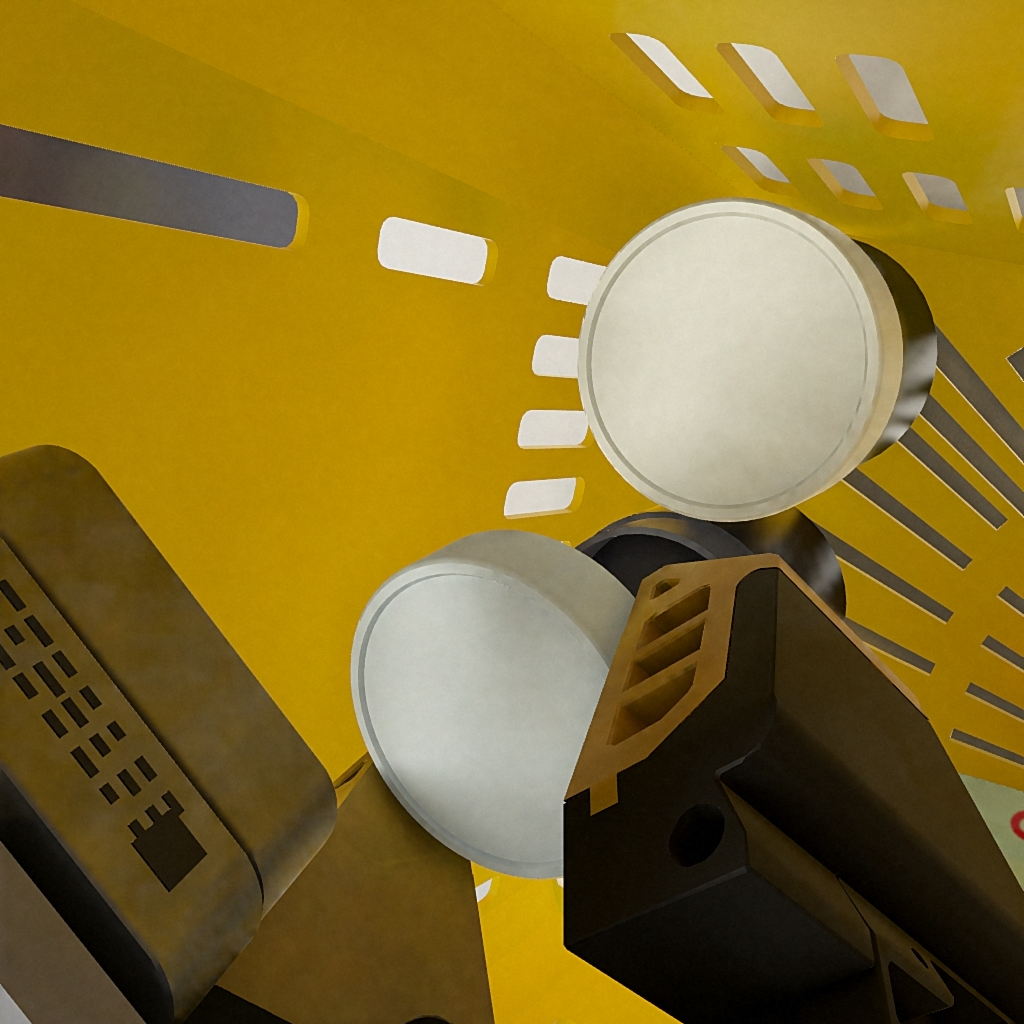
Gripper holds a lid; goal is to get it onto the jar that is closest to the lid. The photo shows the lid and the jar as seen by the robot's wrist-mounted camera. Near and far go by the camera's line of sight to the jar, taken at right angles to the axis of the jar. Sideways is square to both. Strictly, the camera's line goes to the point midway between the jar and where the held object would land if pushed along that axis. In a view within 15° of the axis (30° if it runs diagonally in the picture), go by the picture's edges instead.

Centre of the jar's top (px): [645, 650]
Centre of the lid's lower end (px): [531, 685]
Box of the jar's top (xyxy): [537, 527, 768, 771]
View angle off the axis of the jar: 30 degrees
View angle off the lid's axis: 41 degrees
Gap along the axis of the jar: 33.8 mm
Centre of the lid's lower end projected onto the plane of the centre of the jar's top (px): [620, 634]
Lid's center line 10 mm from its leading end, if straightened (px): [499, 703]

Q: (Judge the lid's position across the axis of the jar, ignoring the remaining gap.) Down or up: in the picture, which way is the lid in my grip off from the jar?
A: up

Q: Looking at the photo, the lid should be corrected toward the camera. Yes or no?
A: Yes

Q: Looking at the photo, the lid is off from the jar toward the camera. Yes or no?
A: No

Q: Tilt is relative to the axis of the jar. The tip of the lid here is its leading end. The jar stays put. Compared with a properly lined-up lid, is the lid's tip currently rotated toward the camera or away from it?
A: The tip is rotated 5° toward the camera.

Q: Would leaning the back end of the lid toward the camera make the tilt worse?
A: No
